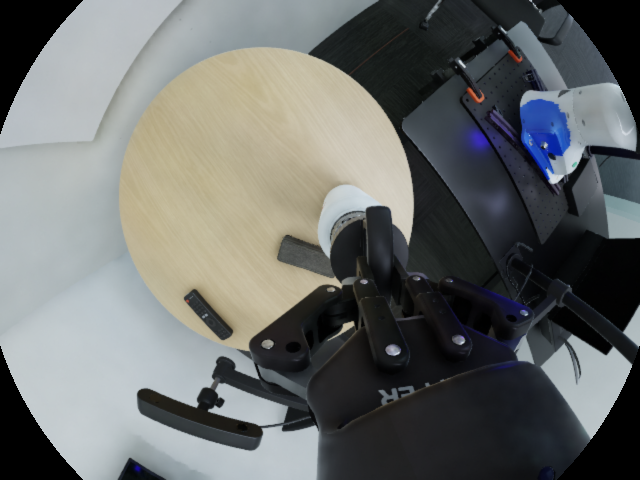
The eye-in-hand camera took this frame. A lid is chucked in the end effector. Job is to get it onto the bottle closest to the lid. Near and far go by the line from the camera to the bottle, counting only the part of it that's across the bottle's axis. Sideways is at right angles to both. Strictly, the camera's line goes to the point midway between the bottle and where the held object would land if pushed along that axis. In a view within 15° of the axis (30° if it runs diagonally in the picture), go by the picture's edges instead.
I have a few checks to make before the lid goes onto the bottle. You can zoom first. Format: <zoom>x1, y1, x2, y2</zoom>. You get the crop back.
<zoom>280, 190, 410, 320</zoom>
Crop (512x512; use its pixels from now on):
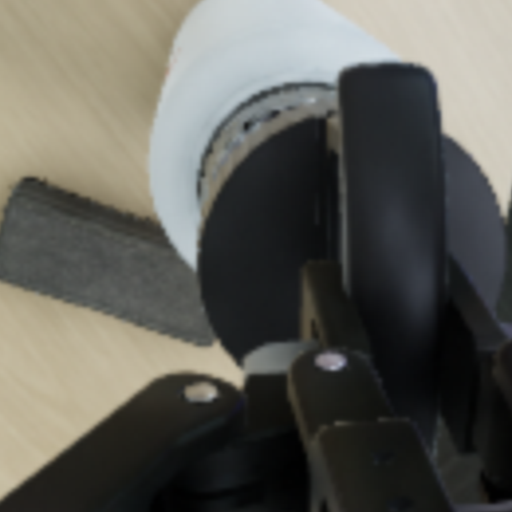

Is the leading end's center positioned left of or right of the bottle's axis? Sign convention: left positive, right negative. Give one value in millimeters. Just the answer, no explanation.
-4.1

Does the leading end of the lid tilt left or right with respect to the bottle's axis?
left
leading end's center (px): (342, 240)
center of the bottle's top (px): (311, 204)
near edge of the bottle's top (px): (271, 105)
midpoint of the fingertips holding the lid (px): (376, 304)
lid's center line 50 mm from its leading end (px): (382, 315)
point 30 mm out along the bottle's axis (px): (325, 243)
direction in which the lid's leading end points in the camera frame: [0.05, -0.23, 0.97]

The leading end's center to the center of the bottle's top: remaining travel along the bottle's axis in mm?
Hard to tell from this far: probably 10 to 36 mm. A closer look would settle it.
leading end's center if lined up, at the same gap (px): (325, 243)
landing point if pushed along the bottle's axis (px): (326, 202)
